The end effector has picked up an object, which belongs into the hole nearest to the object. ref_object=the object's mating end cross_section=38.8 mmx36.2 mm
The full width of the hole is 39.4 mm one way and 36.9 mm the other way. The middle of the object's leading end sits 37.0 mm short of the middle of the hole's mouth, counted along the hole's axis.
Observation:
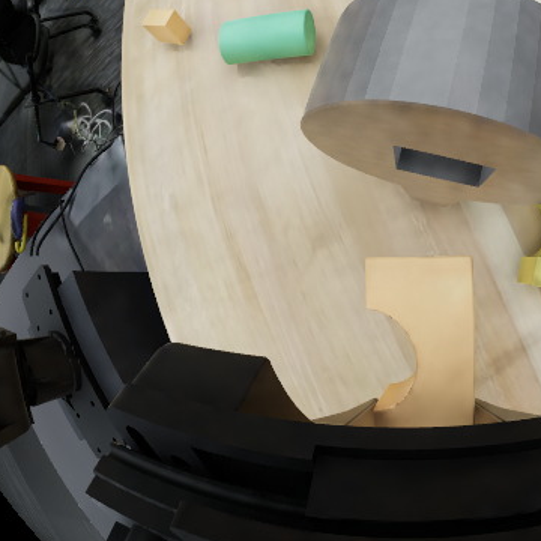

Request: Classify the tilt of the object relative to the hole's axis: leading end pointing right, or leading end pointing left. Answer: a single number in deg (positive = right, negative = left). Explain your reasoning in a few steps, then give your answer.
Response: Leading end at [422, 257]
50 mm back along its center line: [424, 377]
If it were straight, that would be at [395, 374]
The difference has a component of 29.0 px right
At about 2.48 px/mm, that's 29.0 / 2.48 = 11.7 mm
Its tail end leans asin(11.7 / 50) = 14° that way, so its leading end points left
Answer: -14
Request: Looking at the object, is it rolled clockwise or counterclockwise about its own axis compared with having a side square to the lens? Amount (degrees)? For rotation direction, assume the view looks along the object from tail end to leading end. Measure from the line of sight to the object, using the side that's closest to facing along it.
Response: 5° counterclockwise
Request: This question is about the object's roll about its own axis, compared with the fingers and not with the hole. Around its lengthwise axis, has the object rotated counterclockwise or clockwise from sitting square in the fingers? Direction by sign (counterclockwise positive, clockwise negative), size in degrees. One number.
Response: 6
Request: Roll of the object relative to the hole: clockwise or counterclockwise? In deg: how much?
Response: 7° counterclockwise
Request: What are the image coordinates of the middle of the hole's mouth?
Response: [440, 168]
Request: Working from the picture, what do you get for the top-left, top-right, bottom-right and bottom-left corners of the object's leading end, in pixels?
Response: [364, 256], [472, 254], [468, 256], [383, 257]
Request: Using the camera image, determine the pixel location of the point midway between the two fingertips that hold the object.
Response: [420, 405]
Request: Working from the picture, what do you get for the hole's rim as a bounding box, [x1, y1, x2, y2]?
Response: [392, 144, 497, 187]
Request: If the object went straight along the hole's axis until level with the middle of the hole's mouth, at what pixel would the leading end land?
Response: [441, 168]
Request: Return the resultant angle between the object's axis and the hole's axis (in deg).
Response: 13
